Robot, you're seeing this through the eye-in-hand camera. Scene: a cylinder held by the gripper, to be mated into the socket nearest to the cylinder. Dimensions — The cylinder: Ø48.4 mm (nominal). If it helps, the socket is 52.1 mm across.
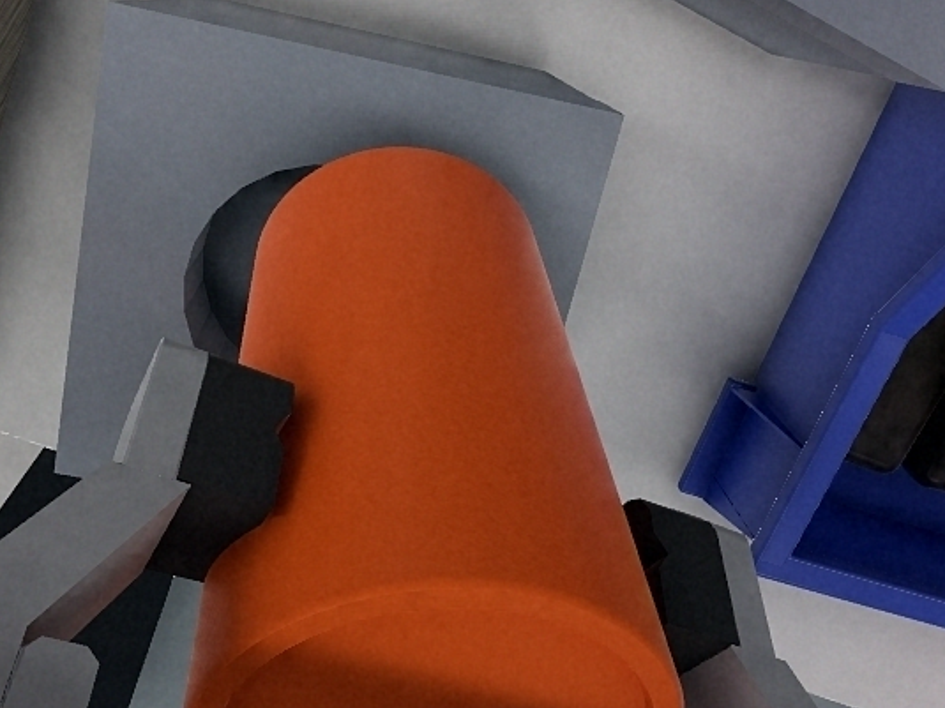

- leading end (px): (397, 274)
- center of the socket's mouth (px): (324, 303)
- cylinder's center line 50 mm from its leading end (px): (413, 480)
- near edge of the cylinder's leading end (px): (411, 145)
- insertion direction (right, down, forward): [-0.03, -0.32, 0.95]
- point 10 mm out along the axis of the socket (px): (321, 321)
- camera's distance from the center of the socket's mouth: 18.0 cm
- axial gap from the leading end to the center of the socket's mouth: 0.014 m
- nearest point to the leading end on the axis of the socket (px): (320, 328)
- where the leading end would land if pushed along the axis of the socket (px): (396, 252)
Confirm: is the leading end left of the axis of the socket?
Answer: no
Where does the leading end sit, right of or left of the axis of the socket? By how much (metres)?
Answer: right, 0.013 m
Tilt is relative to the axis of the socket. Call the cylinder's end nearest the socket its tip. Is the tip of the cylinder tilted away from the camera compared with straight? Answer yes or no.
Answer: no
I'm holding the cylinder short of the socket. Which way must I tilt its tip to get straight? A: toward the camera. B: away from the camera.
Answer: B
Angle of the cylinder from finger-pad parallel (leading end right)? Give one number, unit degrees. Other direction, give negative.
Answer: 0
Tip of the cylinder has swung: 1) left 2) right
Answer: 1
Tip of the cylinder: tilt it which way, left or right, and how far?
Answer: 3° to the right
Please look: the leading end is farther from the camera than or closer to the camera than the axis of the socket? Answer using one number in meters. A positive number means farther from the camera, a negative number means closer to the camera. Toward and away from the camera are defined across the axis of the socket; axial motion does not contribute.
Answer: -0.011
